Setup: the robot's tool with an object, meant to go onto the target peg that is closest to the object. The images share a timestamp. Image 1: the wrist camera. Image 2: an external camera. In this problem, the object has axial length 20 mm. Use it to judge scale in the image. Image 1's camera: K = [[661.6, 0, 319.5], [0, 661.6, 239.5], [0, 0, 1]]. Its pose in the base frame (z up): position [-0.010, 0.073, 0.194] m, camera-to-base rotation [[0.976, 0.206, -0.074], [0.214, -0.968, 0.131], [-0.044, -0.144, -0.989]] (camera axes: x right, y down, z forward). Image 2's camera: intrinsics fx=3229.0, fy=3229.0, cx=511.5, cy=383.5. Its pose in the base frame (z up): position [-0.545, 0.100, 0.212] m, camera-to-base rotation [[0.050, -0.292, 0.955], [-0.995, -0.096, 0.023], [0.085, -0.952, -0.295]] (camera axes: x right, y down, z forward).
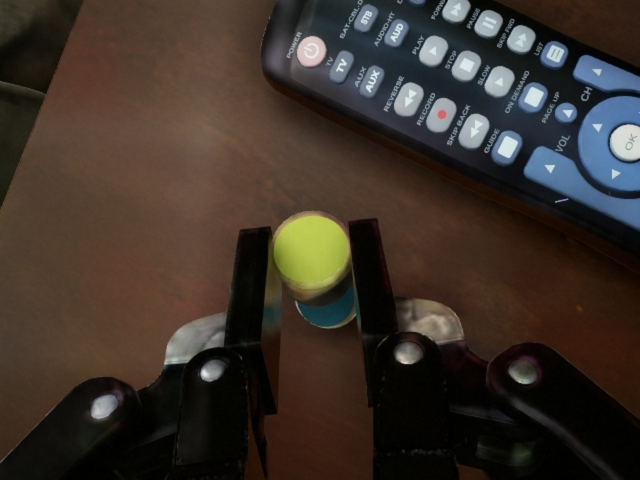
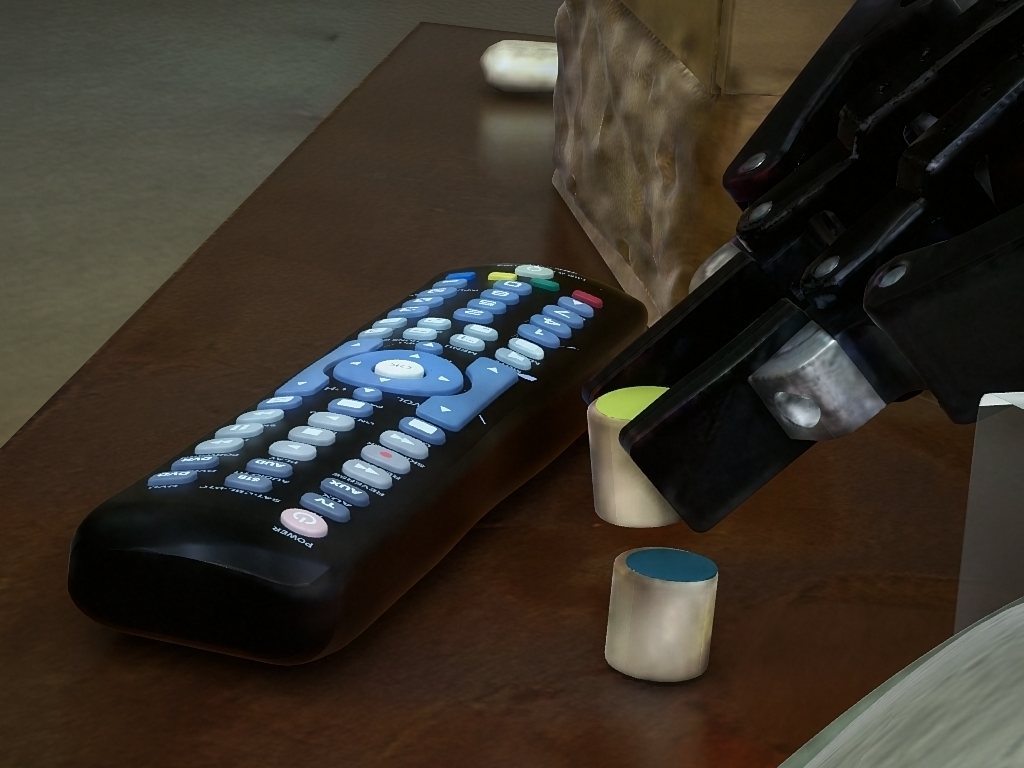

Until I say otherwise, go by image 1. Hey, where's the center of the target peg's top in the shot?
[328, 293]
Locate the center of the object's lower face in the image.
[317, 271]
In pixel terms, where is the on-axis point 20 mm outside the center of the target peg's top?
[325, 287]
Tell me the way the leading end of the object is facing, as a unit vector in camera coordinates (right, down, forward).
[0.06, 0.31, 0.95]
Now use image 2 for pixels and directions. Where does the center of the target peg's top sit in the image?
[666, 562]
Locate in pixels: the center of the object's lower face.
[648, 508]
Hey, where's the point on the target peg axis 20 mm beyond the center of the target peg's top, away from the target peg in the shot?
[678, 453]
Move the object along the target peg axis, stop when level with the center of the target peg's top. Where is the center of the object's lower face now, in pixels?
[642, 567]
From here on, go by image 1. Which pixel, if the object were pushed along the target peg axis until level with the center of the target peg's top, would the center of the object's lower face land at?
[318, 275]
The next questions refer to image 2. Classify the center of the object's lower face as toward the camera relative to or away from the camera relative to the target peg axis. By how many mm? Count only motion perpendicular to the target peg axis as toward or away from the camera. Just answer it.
Toward, 3 mm
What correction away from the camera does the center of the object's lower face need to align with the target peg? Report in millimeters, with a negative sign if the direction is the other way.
3
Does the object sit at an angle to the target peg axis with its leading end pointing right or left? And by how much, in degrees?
Right, 9 deg
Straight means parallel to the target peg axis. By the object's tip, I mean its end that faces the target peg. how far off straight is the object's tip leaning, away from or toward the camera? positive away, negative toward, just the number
+4°
